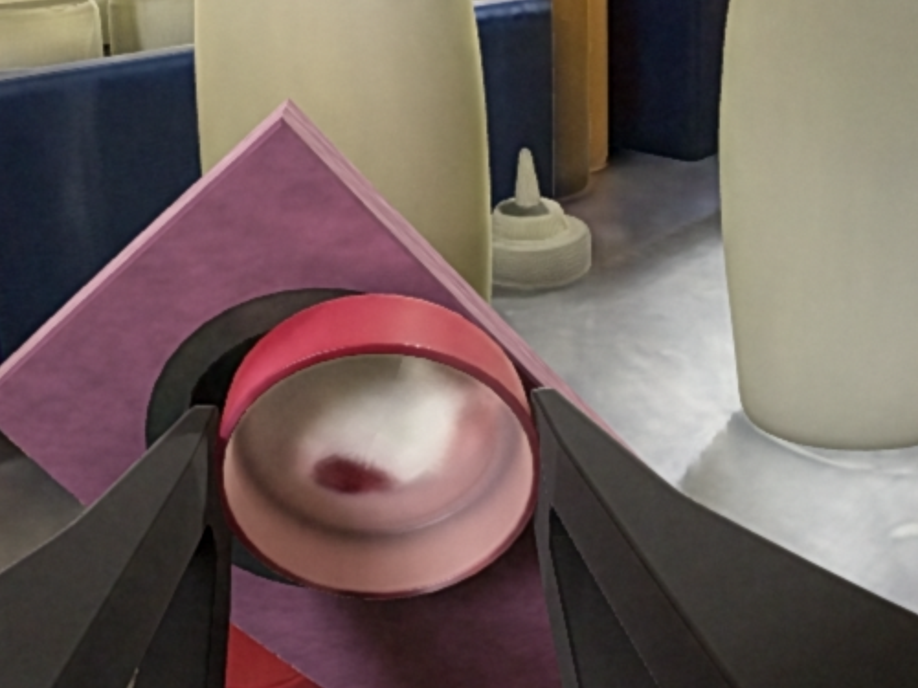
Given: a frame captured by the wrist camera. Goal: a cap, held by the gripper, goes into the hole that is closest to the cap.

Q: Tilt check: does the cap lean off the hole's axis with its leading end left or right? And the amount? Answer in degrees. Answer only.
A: left, 1°
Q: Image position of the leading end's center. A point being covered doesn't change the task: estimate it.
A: (376, 418)
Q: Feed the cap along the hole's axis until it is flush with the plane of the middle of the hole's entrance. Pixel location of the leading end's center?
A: (375, 404)
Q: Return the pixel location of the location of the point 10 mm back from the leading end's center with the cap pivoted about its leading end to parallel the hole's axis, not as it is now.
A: (377, 460)
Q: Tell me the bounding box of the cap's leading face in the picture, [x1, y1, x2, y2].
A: [230, 289, 520, 526]
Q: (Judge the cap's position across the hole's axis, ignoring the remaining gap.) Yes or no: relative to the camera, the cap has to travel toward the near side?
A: No
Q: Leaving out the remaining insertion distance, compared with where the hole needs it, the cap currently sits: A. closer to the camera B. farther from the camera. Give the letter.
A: A
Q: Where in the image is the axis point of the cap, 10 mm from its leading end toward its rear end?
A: (377, 464)
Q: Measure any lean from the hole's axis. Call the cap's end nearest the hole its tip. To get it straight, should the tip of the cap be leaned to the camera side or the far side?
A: Lean it 3° to the far side.
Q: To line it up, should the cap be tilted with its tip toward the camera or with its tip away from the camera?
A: Tilt it 3° with its tip away from the camera.
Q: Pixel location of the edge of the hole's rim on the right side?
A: (473, 456)
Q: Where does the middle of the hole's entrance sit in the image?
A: (326, 454)
